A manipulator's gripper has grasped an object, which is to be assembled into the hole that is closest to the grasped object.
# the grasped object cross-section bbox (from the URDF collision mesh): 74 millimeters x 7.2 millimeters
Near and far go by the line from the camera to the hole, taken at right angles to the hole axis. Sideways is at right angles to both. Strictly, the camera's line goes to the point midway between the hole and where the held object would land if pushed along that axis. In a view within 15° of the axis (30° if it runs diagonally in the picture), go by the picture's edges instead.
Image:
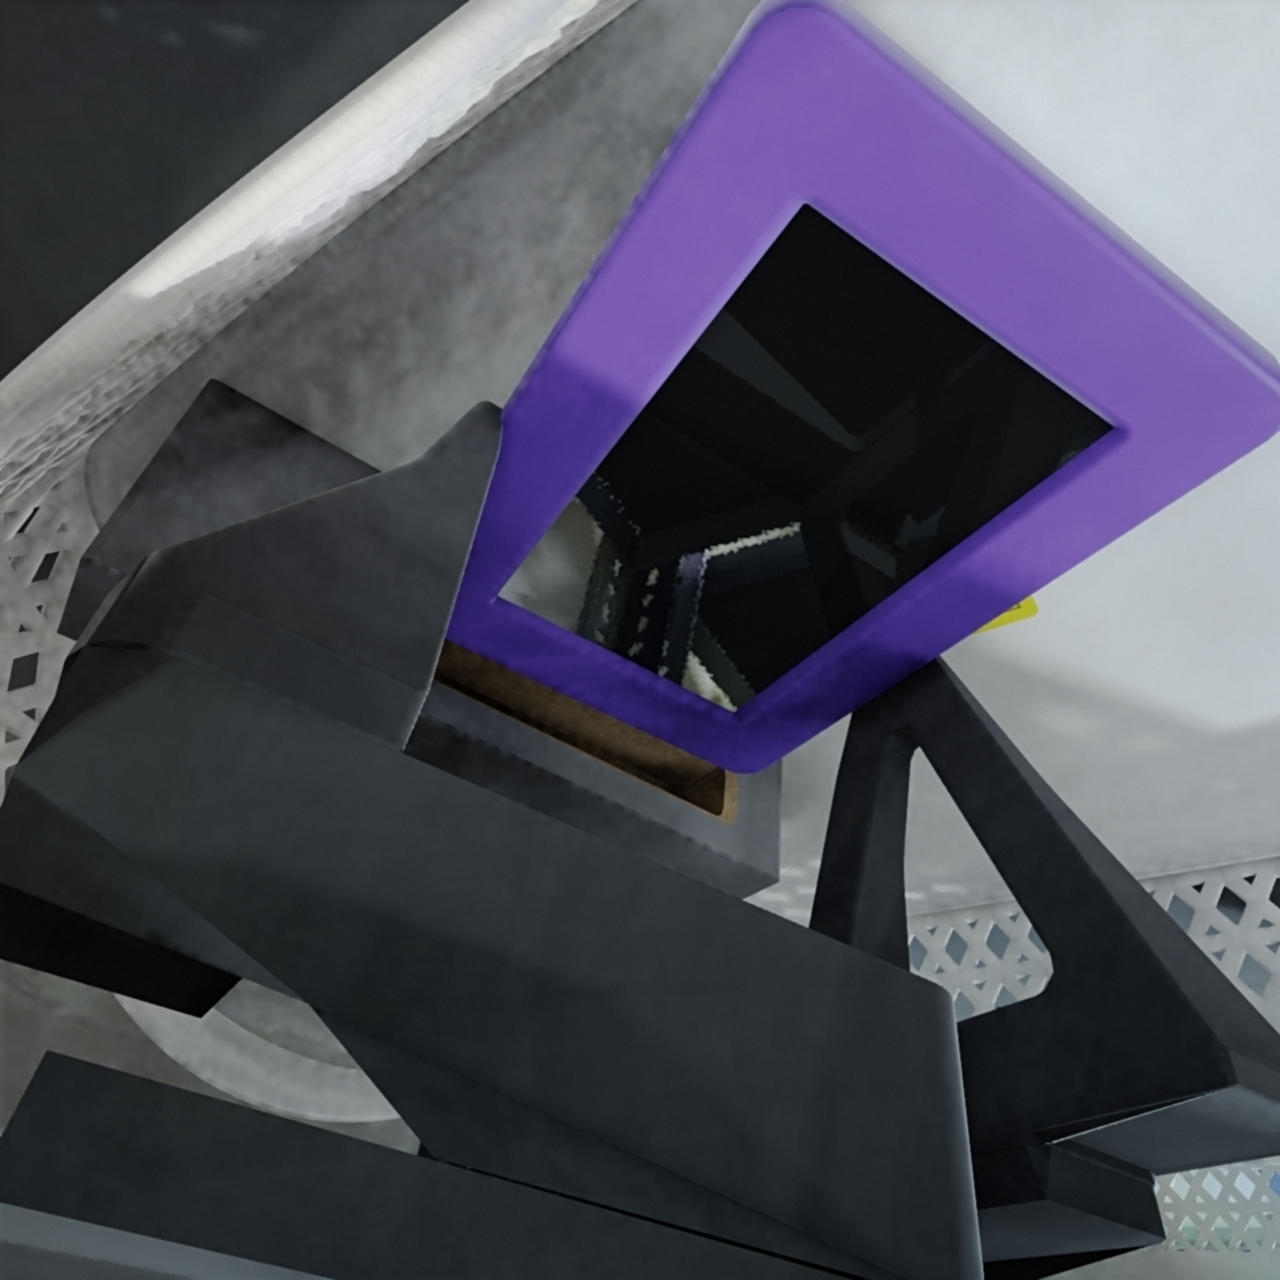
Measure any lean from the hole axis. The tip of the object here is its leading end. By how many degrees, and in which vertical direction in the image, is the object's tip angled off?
2° down
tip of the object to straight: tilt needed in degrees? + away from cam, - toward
-3°
